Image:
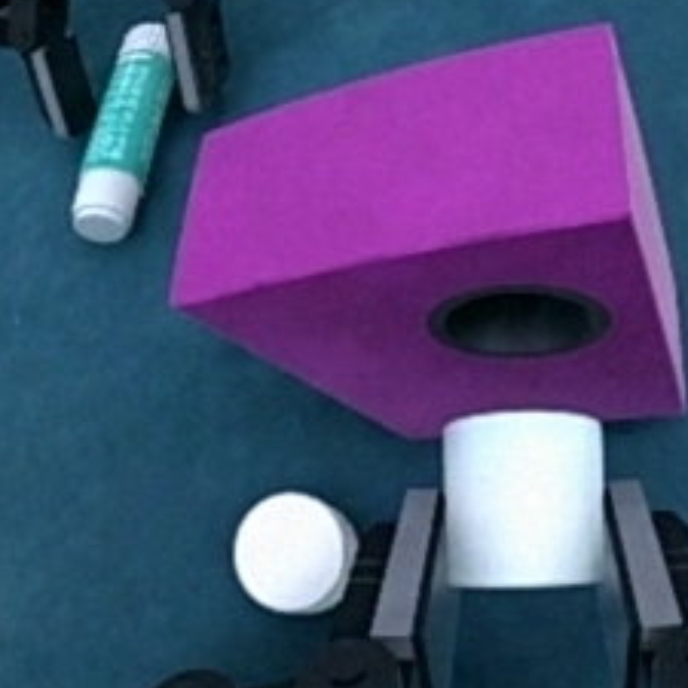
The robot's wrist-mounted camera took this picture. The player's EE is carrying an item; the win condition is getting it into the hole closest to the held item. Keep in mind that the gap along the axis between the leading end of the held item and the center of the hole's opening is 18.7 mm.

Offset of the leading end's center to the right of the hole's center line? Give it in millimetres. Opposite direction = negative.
0.3
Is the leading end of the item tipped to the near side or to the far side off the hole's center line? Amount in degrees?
4° to the near side
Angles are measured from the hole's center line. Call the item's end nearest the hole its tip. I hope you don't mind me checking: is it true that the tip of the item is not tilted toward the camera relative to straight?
No
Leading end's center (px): (522, 428)
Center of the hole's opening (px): (518, 325)
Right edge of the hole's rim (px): (594, 324)
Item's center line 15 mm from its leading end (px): (524, 521)
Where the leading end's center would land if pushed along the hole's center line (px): (520, 321)
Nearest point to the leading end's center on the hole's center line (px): (520, 431)
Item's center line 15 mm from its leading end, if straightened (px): (524, 520)
